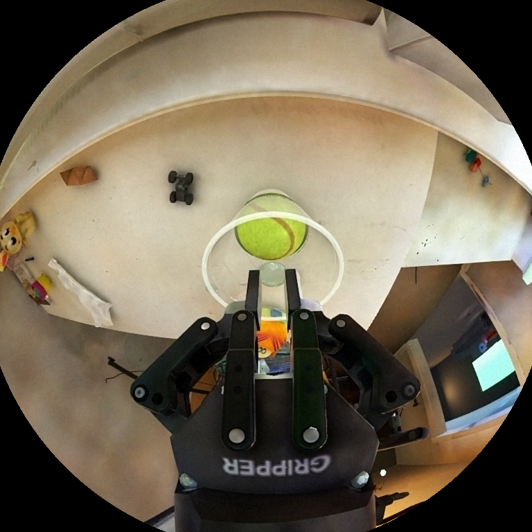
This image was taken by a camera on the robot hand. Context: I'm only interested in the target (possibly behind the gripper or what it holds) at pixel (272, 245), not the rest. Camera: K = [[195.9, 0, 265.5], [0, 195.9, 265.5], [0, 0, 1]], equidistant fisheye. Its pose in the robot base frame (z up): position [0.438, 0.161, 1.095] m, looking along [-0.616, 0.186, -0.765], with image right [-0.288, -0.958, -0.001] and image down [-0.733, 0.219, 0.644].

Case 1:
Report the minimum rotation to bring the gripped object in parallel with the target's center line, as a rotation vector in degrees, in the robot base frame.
[-1, -6, 0]
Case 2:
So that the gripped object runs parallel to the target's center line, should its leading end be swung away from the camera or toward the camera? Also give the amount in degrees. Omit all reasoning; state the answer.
toward, 6°
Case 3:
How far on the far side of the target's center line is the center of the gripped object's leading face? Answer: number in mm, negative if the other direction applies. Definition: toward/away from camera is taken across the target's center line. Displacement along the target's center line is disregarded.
+1.5
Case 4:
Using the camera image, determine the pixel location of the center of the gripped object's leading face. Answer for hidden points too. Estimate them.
(272, 271)
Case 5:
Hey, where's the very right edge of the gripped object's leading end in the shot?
(287, 271)
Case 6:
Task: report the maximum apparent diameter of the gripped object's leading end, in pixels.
29 px
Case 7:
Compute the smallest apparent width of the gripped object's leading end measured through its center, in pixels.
23 px
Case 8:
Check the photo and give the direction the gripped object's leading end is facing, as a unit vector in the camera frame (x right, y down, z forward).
[0.01, -0.56, 0.83]
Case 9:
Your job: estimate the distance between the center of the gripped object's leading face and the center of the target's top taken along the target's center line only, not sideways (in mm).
30.4 mm
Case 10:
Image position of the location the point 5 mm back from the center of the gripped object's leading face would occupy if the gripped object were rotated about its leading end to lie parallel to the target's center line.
(272, 276)
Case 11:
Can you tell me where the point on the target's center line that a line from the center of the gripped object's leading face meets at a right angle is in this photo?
(273, 270)
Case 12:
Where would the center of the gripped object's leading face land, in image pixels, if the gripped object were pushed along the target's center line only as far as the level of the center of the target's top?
(271, 247)
